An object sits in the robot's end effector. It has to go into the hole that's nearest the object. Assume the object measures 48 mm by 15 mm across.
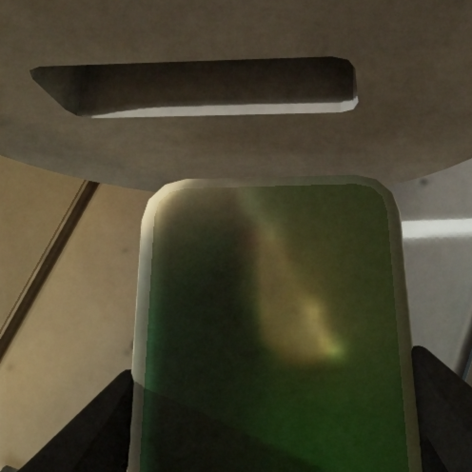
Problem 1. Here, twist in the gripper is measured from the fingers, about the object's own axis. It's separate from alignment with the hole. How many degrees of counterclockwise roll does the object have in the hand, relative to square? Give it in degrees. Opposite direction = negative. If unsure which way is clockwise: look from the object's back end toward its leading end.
1

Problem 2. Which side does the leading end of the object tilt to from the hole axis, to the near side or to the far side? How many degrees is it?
far side, 1°

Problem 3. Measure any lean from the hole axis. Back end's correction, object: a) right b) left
b

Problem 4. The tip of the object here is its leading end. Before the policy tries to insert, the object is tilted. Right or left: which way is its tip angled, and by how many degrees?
Left, 4 degrees

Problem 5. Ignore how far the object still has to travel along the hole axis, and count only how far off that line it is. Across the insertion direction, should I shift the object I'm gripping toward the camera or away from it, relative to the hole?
I should shift it toward the camera.

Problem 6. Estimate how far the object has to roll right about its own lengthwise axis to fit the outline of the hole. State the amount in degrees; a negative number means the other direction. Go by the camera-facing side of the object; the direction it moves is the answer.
-7

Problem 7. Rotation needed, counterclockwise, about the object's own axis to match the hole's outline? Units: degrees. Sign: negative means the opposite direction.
7

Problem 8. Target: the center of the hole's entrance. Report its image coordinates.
[198, 90]

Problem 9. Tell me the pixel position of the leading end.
[272, 184]

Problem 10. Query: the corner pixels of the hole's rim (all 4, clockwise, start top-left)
[19, 67], [354, 55], [359, 111], [74, 118]

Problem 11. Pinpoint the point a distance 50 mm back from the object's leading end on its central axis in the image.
[275, 465]

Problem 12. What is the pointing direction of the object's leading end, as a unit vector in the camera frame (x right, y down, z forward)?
[-0.03, -0.93, 0.37]

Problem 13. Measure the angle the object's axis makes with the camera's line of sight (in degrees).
70°

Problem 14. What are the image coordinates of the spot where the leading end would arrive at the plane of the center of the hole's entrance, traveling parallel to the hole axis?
[273, 151]

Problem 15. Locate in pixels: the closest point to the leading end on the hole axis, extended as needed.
[194, 129]
